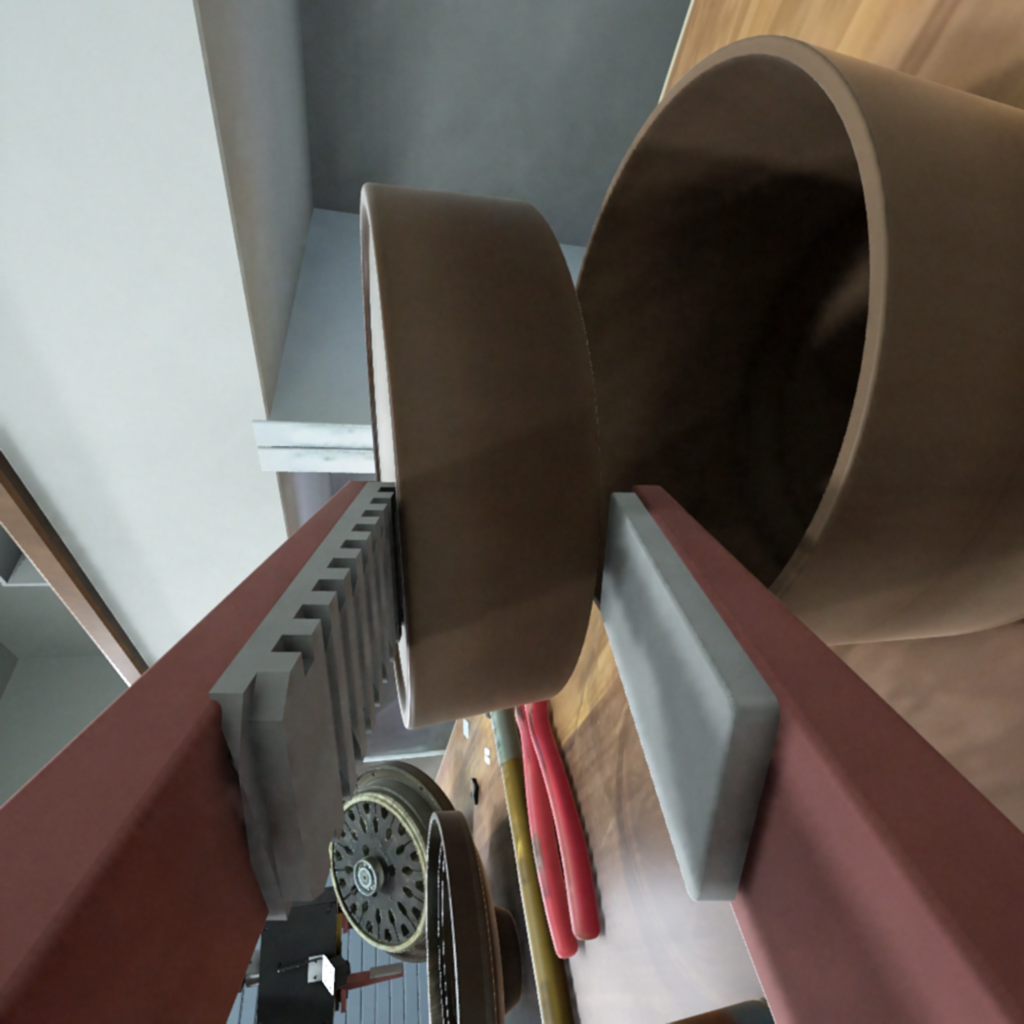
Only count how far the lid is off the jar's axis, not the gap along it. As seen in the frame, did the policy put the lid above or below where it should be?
Below
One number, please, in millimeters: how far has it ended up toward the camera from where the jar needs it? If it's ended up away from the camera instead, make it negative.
-20 mm
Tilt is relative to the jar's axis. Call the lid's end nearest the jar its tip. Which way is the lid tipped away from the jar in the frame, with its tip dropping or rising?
rising
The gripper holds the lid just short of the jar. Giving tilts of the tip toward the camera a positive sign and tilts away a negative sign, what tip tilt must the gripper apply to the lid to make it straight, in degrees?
+1.8°
